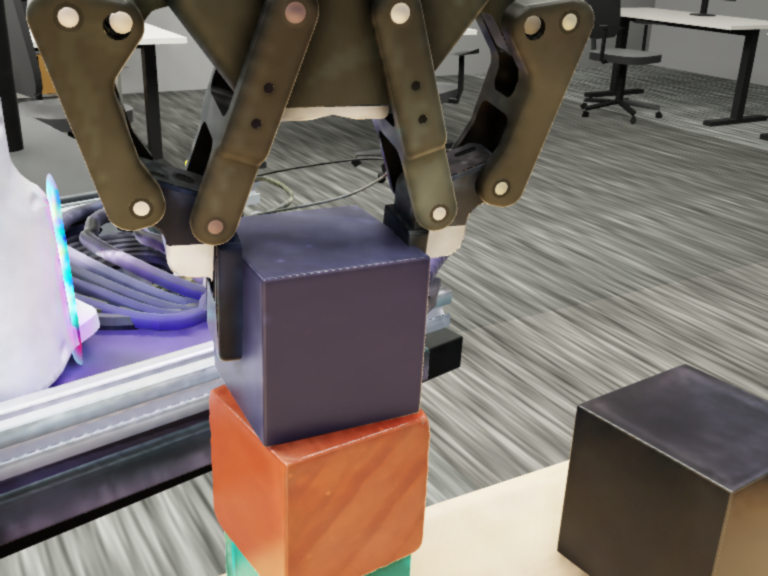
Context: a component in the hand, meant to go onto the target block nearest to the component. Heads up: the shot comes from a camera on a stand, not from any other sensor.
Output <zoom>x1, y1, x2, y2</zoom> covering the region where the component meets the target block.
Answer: <zoom>180, 140, 590, 550</zoom>
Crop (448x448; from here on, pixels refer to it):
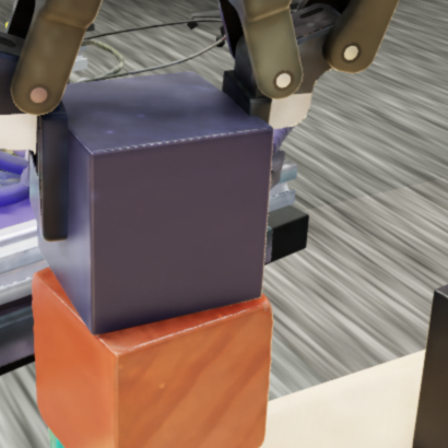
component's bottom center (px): (145, 273)
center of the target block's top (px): (150, 284)
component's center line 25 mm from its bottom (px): (147, 193)
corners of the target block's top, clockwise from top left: (30, 270), (174, 230), (275, 300), (118, 355)
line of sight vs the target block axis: 60°
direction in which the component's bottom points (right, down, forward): [-0.05, 0.92, 0.39]
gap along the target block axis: 0.09 cm
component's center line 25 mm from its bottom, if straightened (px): (146, 193)
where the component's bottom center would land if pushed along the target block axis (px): (145, 276)
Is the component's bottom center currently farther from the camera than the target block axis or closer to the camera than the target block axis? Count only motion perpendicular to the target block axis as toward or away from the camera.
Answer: farther
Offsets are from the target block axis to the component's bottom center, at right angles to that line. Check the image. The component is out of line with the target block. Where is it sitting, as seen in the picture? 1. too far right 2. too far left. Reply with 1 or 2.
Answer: 2
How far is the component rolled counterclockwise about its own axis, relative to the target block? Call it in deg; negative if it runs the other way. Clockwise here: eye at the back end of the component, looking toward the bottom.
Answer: -9
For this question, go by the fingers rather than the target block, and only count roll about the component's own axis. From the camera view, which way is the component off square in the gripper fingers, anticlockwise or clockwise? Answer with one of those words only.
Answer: anticlockwise
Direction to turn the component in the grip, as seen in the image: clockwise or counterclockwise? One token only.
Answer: clockwise
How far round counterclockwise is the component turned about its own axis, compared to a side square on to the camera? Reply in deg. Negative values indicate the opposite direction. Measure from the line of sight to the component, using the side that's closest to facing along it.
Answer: 23
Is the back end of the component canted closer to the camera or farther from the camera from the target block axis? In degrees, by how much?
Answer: 1° closer
